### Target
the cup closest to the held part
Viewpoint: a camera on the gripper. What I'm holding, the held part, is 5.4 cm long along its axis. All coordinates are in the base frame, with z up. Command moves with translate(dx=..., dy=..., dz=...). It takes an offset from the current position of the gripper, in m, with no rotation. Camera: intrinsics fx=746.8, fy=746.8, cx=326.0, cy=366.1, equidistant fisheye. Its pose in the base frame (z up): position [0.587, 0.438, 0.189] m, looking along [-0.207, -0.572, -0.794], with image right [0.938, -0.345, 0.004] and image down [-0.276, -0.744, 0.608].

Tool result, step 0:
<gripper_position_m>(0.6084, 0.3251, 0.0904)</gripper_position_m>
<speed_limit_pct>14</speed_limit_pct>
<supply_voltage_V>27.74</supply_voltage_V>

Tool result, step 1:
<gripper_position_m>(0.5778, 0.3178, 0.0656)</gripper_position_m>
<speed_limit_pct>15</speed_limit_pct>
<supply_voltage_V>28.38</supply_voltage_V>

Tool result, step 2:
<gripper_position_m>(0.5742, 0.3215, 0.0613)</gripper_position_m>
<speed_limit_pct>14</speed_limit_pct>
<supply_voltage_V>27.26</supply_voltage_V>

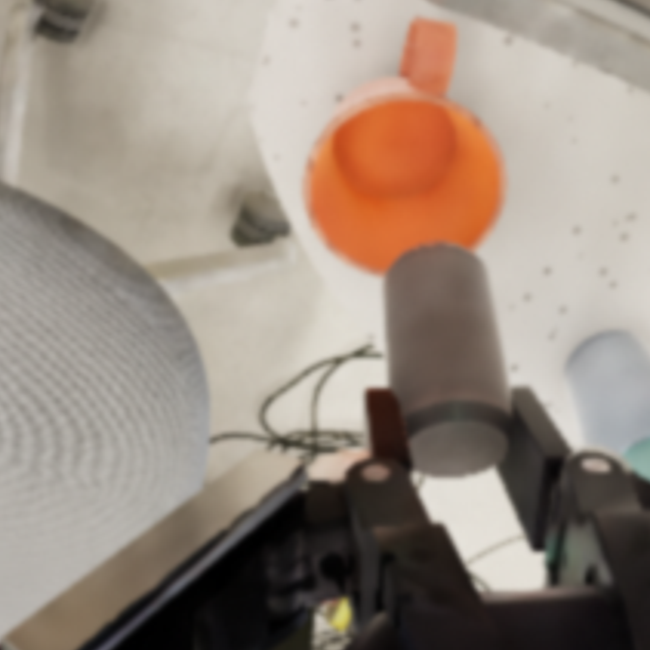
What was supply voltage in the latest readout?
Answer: 27.26 V
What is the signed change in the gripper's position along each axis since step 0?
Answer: (-0.0342, -0.0036, -0.0291)
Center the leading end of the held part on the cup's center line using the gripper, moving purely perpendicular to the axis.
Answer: translate(dx=-0.0012, dy=0.0133, dz=0.0000)
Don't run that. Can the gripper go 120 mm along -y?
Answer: translate(dx=0.0000, dy=-0.1200, dz=0.0000)
